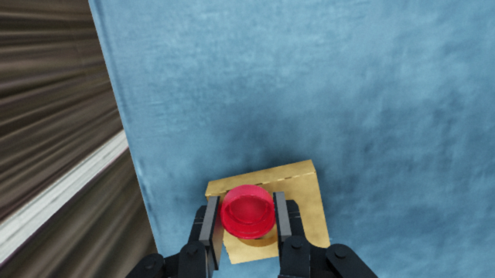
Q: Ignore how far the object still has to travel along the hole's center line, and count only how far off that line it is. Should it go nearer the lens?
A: No
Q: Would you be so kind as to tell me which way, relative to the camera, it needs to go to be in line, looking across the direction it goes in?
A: Away from the camera
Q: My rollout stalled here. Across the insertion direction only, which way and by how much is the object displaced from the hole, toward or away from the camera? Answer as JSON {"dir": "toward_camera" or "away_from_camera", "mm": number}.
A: {"dir": "toward_camera", "mm": 23.3}
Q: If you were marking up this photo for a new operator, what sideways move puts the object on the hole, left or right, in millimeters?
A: Right, 6.7 mm
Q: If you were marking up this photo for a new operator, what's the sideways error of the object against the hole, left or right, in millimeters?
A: Left, 6.7 mm
